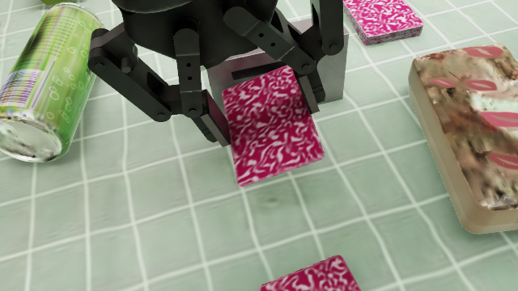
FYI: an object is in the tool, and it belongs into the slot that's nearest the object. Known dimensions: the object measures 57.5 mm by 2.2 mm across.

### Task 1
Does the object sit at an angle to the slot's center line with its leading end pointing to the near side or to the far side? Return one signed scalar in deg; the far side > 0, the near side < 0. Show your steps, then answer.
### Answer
Leading end at [257, 76]
50 mm back along its center line: [270, 126]
If it were straight, that would be at [274, 124]
The difference has a component of 0.7 px to the far side
At about 0.99 px/mm, that's 0.7 / 0.99 = 0.7 mm
Its rear end leans asin(0.7 / 50) = 1° that way, so its leading end points to the near side
Answer: -1

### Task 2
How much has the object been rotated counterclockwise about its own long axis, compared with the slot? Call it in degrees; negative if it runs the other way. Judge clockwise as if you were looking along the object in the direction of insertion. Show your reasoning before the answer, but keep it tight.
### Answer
Across its leading end, its midline runs from [223, 90] to [292, 63]
Matched to the slot, that would run from [220, 83] to [293, 70]
So it's rolled about 15° counterclockwise
Answer: 15
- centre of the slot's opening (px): [273, 67]
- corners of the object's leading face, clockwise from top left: [222, 89], [291, 62], [292, 64], [223, 91]
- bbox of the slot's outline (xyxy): [231, 53, 314, 80]
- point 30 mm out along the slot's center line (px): [284, 93]
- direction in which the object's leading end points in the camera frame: [-0.17, -0.77, 0.62]
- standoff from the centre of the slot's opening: 3.2 mm
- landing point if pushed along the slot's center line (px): [256, 74]
